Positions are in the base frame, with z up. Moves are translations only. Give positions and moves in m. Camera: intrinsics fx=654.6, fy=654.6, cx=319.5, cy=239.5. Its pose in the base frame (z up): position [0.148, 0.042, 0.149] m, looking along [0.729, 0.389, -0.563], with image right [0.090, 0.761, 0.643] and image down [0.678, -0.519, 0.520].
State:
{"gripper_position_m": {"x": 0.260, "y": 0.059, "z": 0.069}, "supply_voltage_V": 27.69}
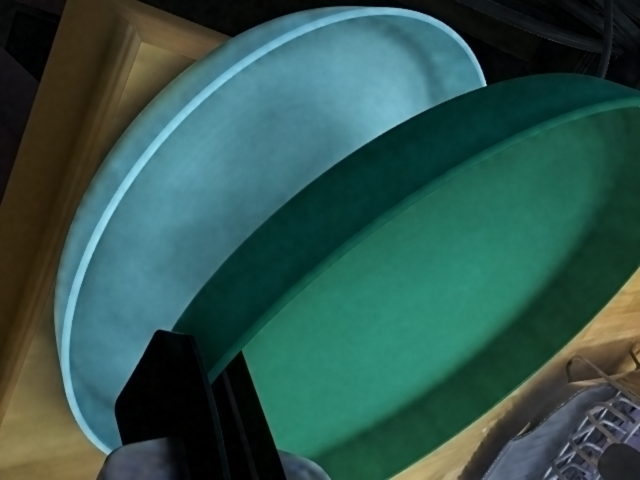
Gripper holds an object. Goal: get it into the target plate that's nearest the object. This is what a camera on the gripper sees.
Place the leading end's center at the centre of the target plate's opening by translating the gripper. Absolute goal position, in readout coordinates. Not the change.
{"x": 0.272, "y": 0.056, "z": 0.031}
